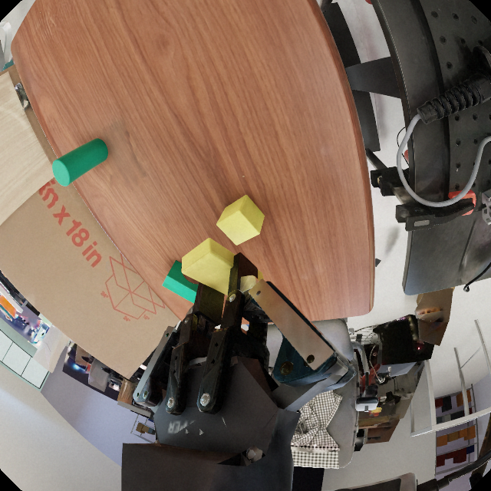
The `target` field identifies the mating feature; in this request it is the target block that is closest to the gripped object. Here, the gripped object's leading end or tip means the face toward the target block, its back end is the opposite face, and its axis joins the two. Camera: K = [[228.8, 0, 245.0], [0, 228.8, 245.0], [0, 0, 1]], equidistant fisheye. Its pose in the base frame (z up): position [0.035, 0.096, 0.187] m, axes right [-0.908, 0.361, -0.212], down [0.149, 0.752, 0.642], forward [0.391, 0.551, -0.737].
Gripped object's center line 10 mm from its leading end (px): [225, 276]

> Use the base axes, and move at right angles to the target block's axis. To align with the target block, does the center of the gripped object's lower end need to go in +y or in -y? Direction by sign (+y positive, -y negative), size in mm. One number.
-2.4
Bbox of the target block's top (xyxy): [215, 210, 260, 246]
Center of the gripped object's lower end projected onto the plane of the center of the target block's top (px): [237, 231]
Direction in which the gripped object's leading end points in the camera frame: [-0.14, -0.74, 0.66]
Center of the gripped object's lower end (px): [224, 265]
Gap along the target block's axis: 42.5 mm

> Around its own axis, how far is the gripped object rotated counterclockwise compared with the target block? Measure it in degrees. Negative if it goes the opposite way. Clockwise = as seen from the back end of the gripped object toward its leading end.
-1

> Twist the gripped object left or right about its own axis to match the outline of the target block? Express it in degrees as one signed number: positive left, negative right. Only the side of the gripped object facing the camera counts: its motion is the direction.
1

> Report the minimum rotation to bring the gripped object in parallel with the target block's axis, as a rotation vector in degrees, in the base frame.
[14, 16, 0]

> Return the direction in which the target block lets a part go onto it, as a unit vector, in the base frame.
[0.00, 0.00, -1.00]

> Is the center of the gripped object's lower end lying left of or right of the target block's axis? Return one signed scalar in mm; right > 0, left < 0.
1.0

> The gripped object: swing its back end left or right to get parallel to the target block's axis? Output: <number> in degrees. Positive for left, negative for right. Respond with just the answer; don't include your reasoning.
21

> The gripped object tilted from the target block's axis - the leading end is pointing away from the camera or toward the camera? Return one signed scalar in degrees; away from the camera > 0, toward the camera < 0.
0
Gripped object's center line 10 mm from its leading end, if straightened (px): [220, 275]
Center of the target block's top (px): [237, 229]

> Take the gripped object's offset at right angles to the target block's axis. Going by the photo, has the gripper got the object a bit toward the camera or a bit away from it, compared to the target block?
A bit away from the camera, 2.3 mm.
